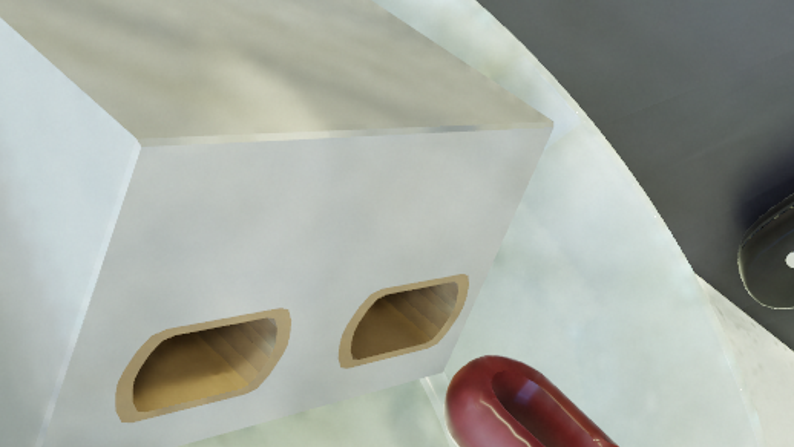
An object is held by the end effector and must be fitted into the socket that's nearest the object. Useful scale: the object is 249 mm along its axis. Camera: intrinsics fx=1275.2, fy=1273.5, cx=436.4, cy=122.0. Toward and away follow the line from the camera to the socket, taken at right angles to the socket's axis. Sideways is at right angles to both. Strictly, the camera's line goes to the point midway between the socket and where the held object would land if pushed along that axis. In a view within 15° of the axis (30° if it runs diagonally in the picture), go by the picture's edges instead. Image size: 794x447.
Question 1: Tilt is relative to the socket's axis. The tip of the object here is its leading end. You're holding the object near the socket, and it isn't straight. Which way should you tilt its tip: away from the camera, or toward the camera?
away
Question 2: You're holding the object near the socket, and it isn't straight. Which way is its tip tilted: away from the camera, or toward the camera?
toward
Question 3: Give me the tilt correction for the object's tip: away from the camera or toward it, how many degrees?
Away from the camera, 9°
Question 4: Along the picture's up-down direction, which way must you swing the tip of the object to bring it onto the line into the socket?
Downward
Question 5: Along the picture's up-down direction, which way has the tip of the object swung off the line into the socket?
Upward
